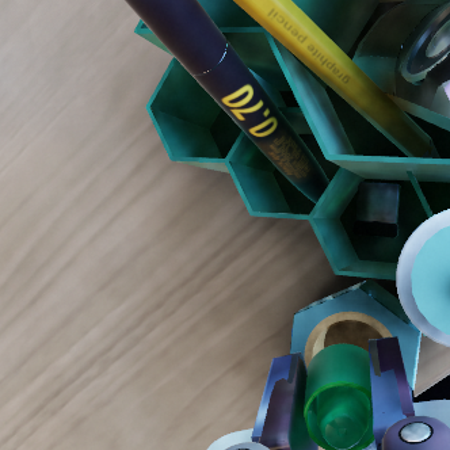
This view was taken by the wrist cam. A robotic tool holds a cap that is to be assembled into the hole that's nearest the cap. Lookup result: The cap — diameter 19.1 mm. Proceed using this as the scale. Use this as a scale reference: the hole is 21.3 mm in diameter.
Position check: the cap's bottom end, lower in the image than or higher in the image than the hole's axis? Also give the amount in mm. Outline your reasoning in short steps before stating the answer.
Leading end at (343, 378), hole at (350, 358)
Gap along the axis ≈ 11.4 mm
Pushed straight in, it lands at (350, 368)
Its miss has a component of 9.4 px down in the image
Scale that way ≈ 3.65 px/mm
Offset = 9.4 / 3.65 = 2.6 mm
=> 2.6 mm lower
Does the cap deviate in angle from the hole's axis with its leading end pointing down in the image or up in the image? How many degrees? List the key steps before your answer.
Leading end at (343, 378)
20 mm back along its center line: (342, 417)
If it were straight, that would be at (328, 401)
The difference has a component of 15.5 px down in the image
At about 4.47 px/mm, that's 15.5 / 4.47 = 3.5 mm
Its tail end leans asin(3.5 / 20) = 10° that way, so its leading end points up in the image
=> 10° up
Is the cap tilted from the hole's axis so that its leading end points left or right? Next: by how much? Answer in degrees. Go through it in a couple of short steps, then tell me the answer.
Leading end at (343, 378)
20 mm back along its center line: (342, 417)
If it were straight, that would be at (328, 401)
The difference has a component of 13.4 px right
At about 4.51 px/mm, that's 13.4 / 4.51 = 3.0 mm
Its tail end leans asin(3.0 / 20) = 9° that way, so its leading end points left
=> 9° left
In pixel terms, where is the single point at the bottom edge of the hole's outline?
(350, 397)
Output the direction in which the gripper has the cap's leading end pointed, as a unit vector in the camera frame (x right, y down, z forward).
[0.09, -0.25, 0.96]
